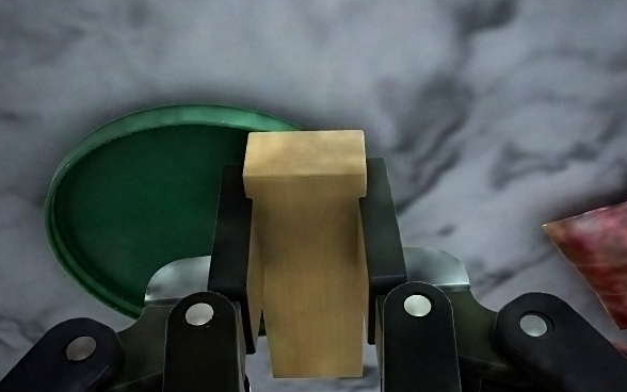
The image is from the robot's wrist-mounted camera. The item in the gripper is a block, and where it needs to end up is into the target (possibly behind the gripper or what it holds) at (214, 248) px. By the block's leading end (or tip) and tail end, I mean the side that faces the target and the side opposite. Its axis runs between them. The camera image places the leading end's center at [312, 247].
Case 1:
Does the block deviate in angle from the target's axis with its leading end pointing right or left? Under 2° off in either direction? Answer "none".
none
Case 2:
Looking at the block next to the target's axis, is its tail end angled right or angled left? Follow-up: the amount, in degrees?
Left, 1°
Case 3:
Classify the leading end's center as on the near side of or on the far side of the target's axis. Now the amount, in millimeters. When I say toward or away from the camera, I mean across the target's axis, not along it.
Near side, 6.4 mm
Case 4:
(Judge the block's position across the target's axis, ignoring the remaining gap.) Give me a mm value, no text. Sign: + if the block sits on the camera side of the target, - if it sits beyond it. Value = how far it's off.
6.4
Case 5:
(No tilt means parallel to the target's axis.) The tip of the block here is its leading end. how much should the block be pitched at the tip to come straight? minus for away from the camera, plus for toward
+2°
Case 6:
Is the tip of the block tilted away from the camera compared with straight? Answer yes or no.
yes
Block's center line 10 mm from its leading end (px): [312, 278]
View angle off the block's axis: 48°
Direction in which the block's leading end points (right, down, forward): [0.00, -0.67, 0.74]
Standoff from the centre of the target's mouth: 2.8 mm
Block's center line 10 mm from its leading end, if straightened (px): [312, 279]
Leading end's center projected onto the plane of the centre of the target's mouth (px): [312, 239]
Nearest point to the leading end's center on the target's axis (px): [213, 257]
